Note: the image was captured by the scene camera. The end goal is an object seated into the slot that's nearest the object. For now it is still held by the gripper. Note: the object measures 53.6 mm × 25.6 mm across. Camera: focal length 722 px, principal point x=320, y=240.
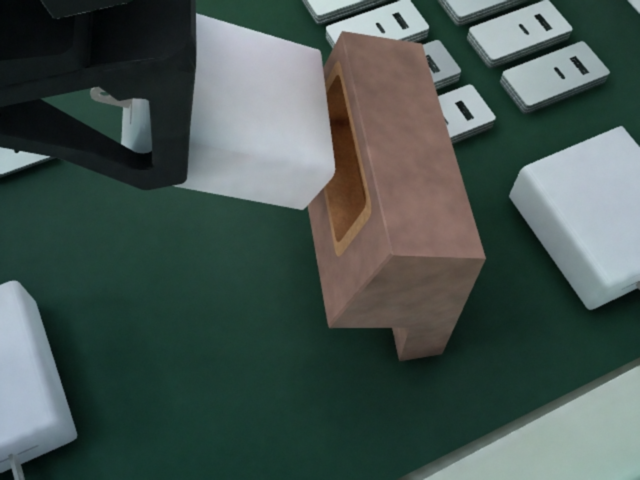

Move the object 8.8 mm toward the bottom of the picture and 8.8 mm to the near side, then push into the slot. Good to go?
Not yet. Tilt the object's rear end 6.9° toward the bottom of the picture and 3.9° to the far side, pivoting on its leading end. Then make that move, and slide it straight in.
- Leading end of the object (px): x=310, y=129
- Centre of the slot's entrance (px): x=337, y=157
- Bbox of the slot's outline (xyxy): [313, 70, 367, 245]
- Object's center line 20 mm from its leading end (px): x=257, y=116
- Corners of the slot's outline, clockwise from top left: x=338, y=70, x=367, y=204, x=337, y=245, x=313, y=118
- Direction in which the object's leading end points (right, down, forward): [0.88, 0.15, 0.44]
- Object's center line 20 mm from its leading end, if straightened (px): x=255, y=123
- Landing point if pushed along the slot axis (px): x=330, y=131
